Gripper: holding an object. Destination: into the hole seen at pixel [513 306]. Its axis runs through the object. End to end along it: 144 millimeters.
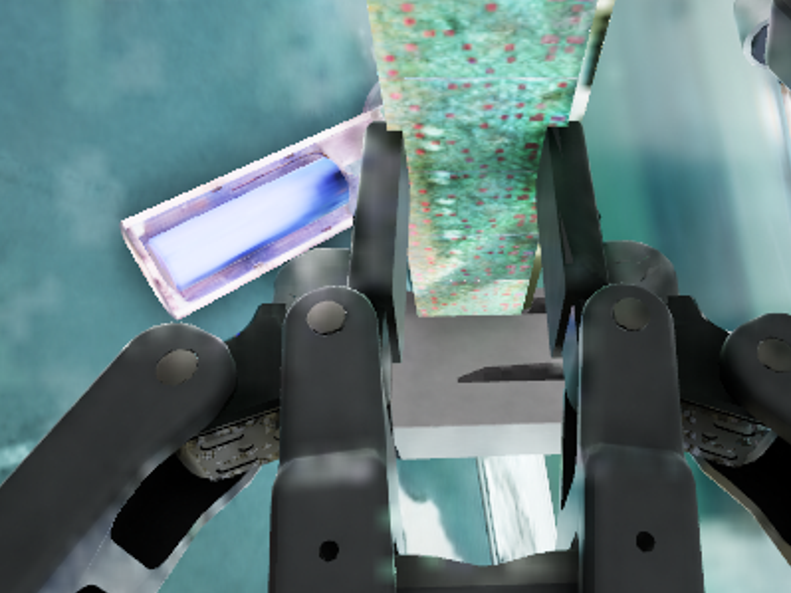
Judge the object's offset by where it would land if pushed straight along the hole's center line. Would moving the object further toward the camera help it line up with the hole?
No

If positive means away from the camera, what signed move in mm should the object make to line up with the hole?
+2.7 mm

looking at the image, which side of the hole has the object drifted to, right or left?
left

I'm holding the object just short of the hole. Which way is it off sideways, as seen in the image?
Left.
